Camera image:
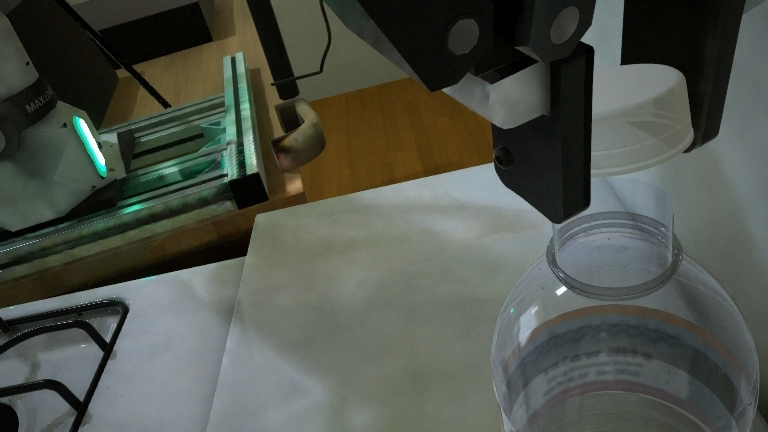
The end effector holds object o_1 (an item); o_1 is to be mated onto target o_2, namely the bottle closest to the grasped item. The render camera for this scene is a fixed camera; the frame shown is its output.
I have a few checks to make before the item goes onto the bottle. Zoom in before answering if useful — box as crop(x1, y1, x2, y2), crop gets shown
crop(450, 30, 740, 320)
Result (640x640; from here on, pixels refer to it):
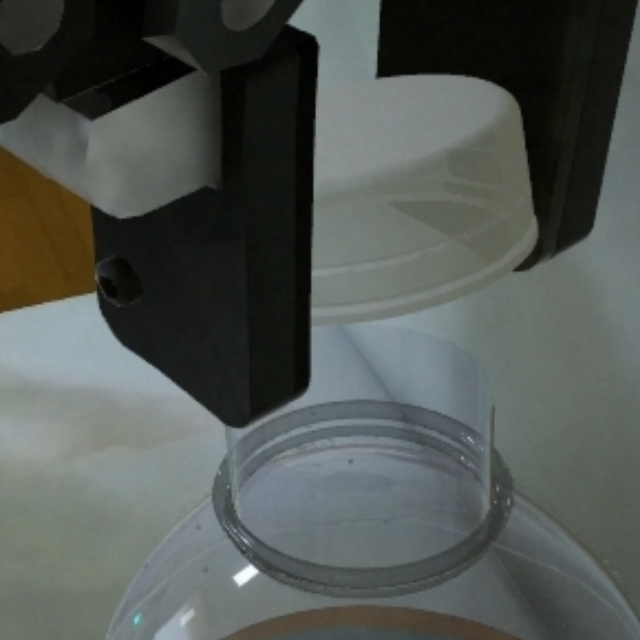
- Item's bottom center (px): [364, 255]
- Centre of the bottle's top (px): [356, 479]
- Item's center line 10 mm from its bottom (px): [347, 151]
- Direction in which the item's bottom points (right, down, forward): [0.29, 0.87, 0.41]
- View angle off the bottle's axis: 51 degrees
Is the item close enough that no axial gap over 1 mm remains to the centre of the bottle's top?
No
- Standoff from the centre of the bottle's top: 25.3 mm
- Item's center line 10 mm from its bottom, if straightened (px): [360, 156]
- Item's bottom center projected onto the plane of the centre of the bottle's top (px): [370, 472]
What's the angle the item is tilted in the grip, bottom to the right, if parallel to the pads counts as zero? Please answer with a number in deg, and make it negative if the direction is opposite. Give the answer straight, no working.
-2
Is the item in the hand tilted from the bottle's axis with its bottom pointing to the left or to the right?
Right
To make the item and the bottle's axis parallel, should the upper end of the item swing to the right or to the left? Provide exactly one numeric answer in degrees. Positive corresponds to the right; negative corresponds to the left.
6
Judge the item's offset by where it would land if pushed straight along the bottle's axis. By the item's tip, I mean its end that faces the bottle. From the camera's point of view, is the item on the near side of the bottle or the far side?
The far side.
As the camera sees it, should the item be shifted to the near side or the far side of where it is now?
the near side
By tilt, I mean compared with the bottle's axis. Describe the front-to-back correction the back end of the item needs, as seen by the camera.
Leaning toward the camera
